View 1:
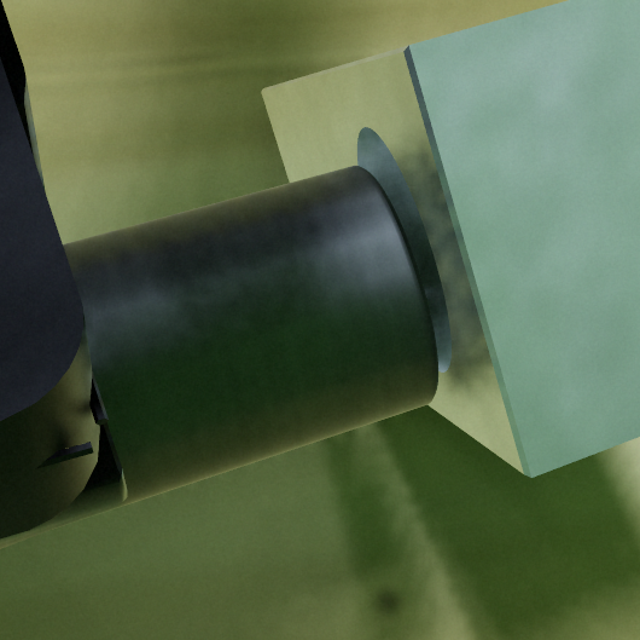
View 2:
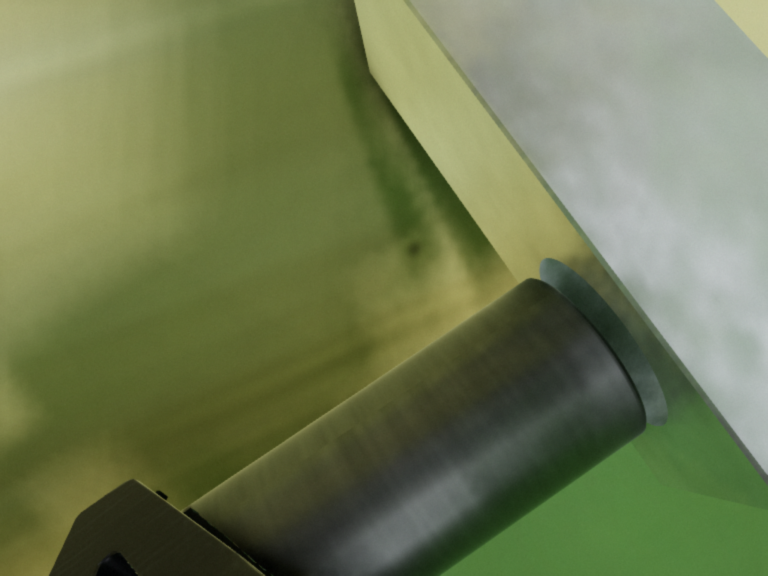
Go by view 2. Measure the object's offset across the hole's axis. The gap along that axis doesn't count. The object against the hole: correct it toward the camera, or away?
toward the camera
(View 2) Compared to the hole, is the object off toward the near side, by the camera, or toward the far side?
Toward the far side, 3.7 mm.
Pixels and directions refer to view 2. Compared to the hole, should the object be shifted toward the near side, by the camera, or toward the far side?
Toward the near side, 3.7 mm.
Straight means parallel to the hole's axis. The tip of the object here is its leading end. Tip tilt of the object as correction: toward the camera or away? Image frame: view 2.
As correction, the tip should be tilted 1.7° toward the camera.
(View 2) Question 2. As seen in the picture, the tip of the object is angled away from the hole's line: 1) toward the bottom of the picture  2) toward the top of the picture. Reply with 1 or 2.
2
